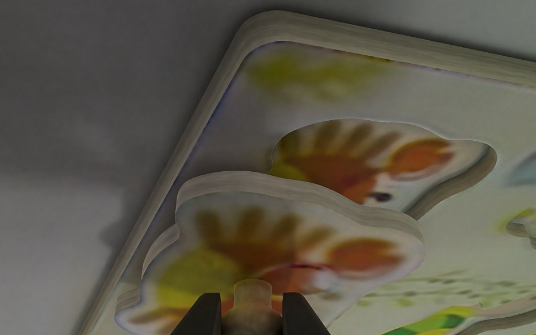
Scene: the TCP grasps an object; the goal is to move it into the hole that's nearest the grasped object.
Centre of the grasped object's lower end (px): [260, 273]
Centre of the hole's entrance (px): [336, 215]
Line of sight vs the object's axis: 62 degrees
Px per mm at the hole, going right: 5.2
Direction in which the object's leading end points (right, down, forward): [-0.01, -0.78, 0.62]
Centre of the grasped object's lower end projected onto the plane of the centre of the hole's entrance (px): [253, 226]
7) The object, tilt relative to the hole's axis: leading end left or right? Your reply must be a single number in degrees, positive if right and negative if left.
7
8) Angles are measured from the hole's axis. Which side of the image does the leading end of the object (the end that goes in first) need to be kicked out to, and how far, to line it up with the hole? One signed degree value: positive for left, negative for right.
7°
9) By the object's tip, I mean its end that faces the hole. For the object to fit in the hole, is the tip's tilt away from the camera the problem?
Yes
